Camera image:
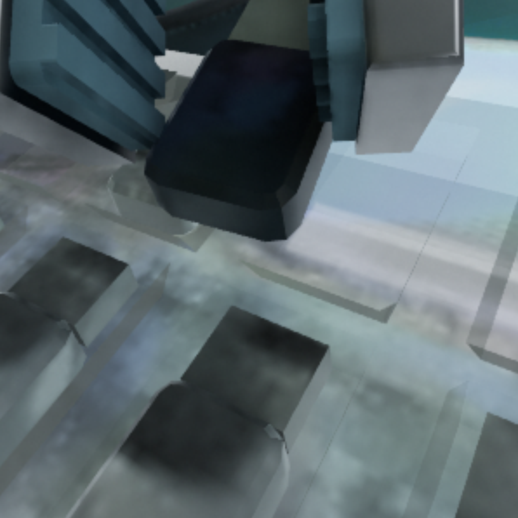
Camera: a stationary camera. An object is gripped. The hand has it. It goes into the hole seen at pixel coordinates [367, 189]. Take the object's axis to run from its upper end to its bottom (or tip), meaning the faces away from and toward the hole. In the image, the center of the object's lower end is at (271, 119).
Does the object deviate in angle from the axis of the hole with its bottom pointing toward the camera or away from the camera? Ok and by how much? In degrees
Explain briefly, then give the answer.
If it were straight, the object would be seen about 55° from end-on
It's seen about 42° from end-on
Its upper end leans 55 - 42 = 13° toward the camera, so its bottom points away from the camera
So: away, 13 deg
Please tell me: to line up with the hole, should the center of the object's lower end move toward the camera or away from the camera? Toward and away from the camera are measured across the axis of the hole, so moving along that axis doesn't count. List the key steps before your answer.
Bottom at (271, 119), hole at (367, 189)
Gap along the axis ≈ 18.3 mm
Pushed straight in, it lands at (290, 237)
Its miss has a component of 41.9 px toward the camera
Scale that way ≈ 5.51 px/mm
Offset = 41.9 / 5.51 = 7.6 mm
So: away
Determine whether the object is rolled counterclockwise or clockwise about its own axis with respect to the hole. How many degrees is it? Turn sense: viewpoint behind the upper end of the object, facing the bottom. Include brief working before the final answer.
Across its bottom, its midline runs from (209, 107) to (337, 132)
Matched to the hole, that would run from (214, 100) to (334, 139)
So it's rolled about 8° counterclockwise
So: counterclockwise, 8 deg
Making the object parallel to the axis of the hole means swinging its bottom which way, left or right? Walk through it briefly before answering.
Bottom at (271, 119)
10 mm back along its center line: (260, 48)
If it were straight, that would be at (257, 34)
The difference has a component of 2.9 px right
At about 10.65 px/mm, that's 2.9 / 10.65 = 0.3 mm
Its upper end leans asin(0.3 / 10) = 2° that way, so its bottom points left
So: right
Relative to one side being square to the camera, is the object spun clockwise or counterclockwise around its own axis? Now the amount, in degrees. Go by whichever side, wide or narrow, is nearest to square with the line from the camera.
clockwise, 26 deg
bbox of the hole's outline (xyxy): [237, 104, 480, 314]
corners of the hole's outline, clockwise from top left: (350, 104), (480, 129), (391, 314), (237, 258)
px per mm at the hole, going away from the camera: 5.2
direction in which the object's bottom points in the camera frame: [0.15, 0.60, 0.79]
